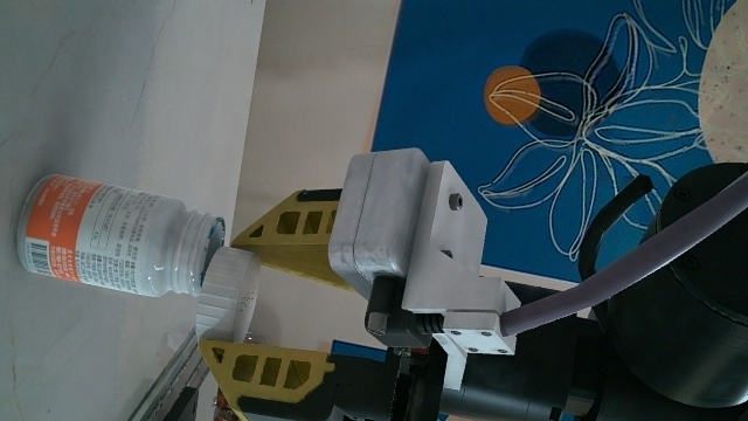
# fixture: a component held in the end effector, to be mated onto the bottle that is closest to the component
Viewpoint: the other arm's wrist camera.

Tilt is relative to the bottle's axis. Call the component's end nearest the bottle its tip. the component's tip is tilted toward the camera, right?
no

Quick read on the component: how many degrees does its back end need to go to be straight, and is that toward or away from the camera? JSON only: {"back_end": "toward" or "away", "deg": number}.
{"back_end": "away", "deg": 2}
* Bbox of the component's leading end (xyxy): [195, 245, 227, 344]
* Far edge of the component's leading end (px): [223, 295]
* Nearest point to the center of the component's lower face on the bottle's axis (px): [223, 258]
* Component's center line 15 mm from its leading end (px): [247, 301]
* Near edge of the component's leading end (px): [199, 293]
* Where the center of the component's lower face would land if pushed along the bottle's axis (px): [202, 292]

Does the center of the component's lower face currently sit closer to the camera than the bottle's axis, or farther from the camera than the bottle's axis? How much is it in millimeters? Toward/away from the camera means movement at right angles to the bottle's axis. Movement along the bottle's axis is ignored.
Can't tell exactly from this view: probably between 8.0 mm closer and 3.0 mm farther. A closer look or another angle would help.
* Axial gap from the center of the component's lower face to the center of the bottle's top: 4.1 mm
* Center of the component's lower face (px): [212, 294]
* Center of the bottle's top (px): [214, 256]
